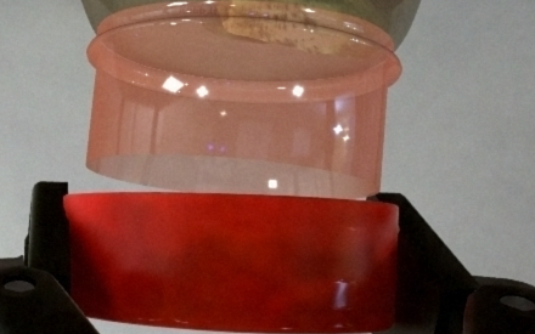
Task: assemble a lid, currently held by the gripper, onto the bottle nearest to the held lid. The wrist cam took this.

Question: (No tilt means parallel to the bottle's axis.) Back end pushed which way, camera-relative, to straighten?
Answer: Toward the camera.
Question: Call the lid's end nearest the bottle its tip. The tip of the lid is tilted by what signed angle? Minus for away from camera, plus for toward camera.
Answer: +4°
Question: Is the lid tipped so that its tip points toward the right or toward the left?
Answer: Its tip points toward the left.
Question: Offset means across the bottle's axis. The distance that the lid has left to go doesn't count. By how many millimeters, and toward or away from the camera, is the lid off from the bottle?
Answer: 2.8 mm away from the camera.
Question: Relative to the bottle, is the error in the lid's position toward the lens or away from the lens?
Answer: Away from the lens
